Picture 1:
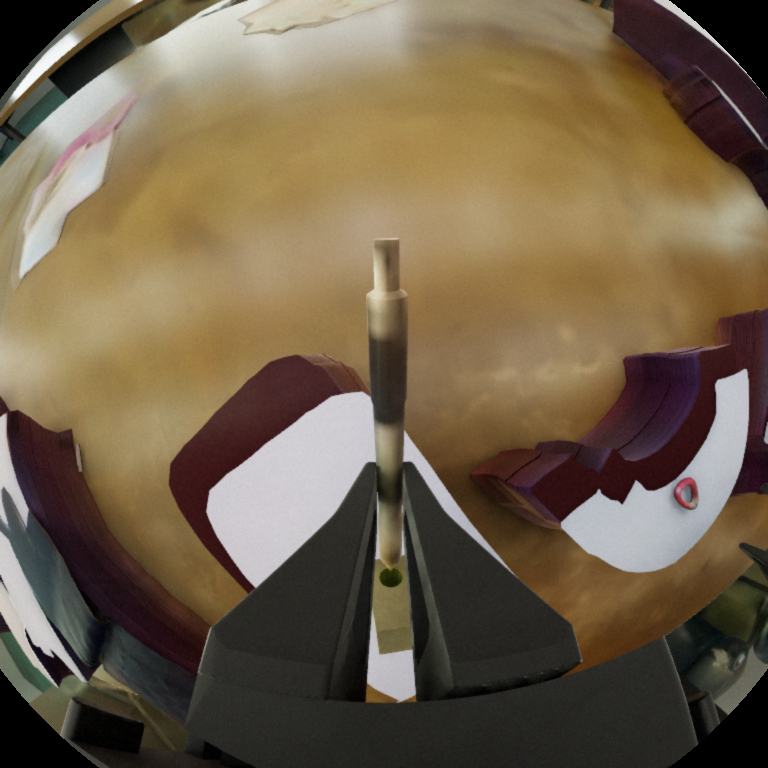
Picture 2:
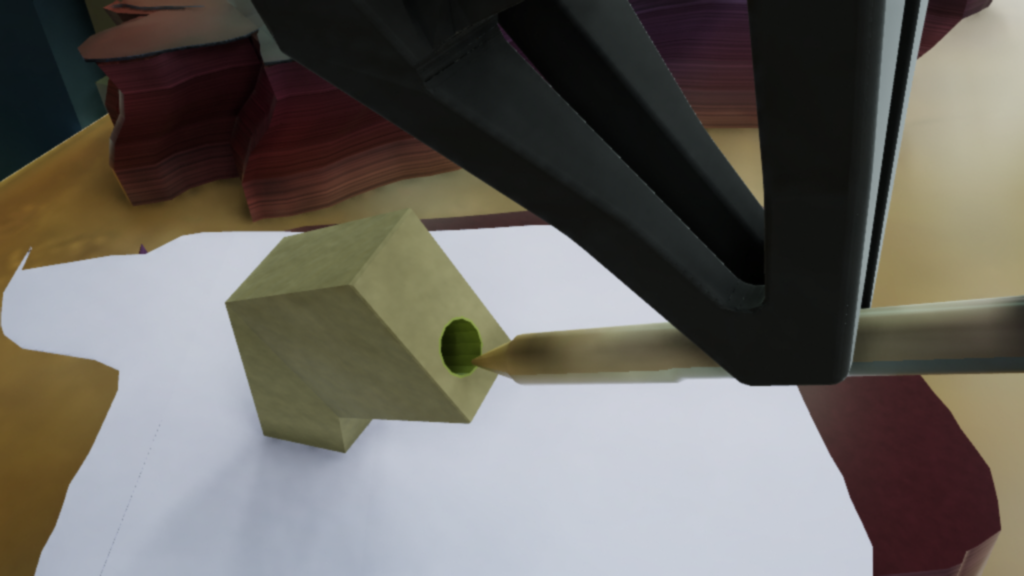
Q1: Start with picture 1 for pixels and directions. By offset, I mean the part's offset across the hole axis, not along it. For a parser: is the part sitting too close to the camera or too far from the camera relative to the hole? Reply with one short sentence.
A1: It is too far from the camera.
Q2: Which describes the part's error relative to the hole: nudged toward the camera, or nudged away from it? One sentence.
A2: It's nudged away from the camera.
